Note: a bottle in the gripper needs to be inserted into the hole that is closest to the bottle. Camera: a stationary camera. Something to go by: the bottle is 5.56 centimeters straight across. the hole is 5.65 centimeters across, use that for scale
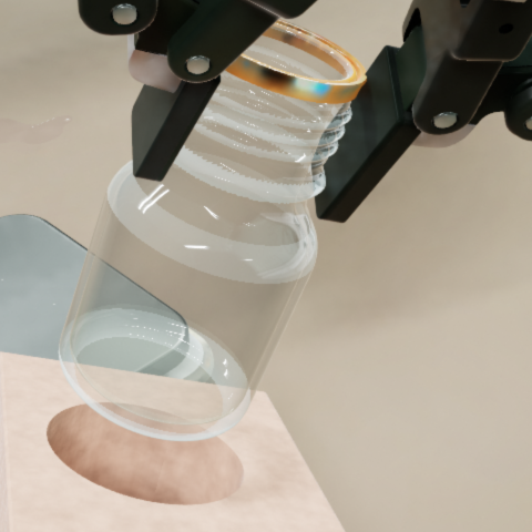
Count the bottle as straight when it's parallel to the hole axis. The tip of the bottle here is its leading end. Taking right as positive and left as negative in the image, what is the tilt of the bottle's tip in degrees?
-5.7°

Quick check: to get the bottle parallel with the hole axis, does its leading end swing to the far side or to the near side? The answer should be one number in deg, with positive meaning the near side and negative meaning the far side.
11.0

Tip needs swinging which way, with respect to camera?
Toward the camera.

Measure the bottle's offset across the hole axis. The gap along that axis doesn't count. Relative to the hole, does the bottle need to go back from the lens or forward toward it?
Forward toward the lens, 8 mm.

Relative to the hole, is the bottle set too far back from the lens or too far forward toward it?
Too far back from the lens, 8 mm.
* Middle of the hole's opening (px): (145, 449)
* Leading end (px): (149, 383)
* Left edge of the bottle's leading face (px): (63, 353)
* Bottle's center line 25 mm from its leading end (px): (177, 311)
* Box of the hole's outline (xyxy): [46, 402, 244, 504]
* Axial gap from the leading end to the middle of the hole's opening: 16 mm
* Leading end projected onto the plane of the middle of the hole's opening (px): (136, 433)
